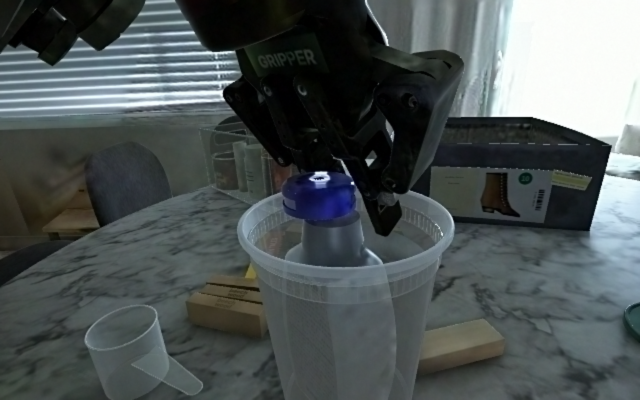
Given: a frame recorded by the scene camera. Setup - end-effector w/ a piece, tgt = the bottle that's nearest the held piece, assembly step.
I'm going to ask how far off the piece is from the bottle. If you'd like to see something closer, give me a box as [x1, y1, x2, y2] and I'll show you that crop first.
[270, 150, 390, 270]
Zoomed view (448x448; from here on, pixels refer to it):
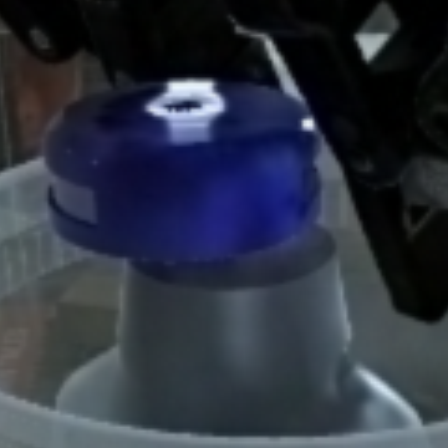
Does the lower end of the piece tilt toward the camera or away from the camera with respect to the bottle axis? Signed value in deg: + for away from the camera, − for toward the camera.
-1
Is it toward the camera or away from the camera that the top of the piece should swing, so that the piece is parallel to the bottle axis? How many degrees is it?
Toward, 1 degree
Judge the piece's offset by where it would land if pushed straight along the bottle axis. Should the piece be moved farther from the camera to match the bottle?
No
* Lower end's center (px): (184, 209)
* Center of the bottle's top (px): (229, 244)
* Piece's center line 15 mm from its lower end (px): (180, 111)
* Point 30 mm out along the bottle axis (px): (222, 40)
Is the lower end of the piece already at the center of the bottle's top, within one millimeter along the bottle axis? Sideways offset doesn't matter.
No
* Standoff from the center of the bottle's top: 3 mm
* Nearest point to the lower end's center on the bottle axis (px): (228, 222)
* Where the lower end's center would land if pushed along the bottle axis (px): (185, 231)
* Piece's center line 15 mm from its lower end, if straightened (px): (179, 112)
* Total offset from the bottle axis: 9 mm
